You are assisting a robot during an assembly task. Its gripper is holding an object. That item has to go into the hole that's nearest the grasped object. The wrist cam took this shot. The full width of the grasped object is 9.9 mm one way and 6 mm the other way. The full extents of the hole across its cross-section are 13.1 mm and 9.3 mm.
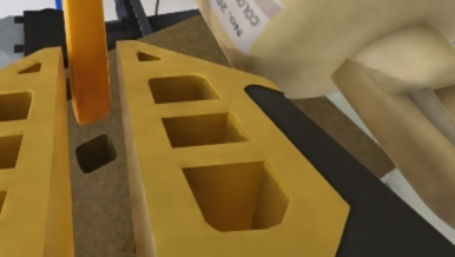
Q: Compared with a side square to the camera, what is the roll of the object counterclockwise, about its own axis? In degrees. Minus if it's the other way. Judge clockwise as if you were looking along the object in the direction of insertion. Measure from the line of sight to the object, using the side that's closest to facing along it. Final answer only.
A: 13

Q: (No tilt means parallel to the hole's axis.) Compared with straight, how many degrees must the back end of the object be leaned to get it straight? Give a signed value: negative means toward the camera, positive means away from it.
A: -3°

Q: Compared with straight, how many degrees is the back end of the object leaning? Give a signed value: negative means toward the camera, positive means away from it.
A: +3°

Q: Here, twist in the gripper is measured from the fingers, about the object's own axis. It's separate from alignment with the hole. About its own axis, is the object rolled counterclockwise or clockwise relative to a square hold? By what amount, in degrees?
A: 14° counterclockwise

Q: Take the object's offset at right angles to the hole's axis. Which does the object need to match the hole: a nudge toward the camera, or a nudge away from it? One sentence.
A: It needs a nudge away from the camera.

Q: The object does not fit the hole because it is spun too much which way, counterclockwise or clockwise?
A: clockwise

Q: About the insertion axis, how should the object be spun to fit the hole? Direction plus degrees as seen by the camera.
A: CCW 7°

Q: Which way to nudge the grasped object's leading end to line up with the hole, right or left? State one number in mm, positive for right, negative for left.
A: 0.0

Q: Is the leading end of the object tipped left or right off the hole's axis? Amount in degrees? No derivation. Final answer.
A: 0°
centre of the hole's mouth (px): (95, 153)
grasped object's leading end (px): (92, 112)
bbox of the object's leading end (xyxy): [74, 100, 110, 125]
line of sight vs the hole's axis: 26°
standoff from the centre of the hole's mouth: 34.5 mm
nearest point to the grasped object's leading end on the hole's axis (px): (90, 91)
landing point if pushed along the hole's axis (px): (97, 173)
